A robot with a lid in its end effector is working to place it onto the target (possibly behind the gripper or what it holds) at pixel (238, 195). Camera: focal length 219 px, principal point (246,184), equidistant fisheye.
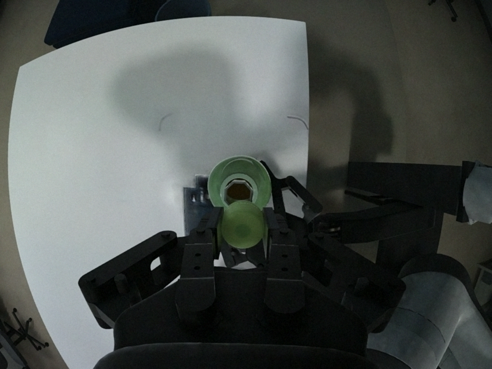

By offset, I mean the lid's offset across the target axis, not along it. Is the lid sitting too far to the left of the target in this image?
No
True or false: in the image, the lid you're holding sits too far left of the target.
False
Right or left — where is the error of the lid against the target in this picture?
Right
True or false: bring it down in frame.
False
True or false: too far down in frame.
True
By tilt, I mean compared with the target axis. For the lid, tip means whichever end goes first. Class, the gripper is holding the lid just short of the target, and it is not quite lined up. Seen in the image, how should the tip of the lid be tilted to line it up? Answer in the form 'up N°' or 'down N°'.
down 10°
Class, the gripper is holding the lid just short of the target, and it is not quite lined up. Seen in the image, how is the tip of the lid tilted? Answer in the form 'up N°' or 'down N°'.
up 10°
